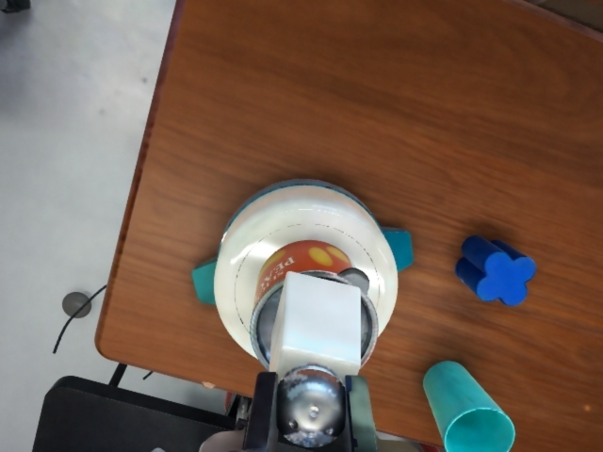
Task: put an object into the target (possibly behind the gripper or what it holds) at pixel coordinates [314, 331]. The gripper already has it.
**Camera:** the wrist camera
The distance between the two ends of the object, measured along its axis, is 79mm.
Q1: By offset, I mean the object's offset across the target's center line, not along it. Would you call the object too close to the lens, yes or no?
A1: Yes

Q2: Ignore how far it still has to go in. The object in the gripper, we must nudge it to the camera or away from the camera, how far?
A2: Away from the camera, 15 mm.

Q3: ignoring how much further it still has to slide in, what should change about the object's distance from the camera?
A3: make it farther

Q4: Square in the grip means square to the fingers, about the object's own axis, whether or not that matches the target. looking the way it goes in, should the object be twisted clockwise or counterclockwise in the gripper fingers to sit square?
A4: counterclockwise

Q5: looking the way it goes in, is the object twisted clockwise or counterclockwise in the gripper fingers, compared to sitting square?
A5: clockwise

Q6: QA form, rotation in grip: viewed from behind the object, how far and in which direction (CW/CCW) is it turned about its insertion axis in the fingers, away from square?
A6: 12.0° CW

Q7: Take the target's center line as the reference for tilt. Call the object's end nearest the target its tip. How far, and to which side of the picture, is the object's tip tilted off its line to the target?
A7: 5.2° to the right
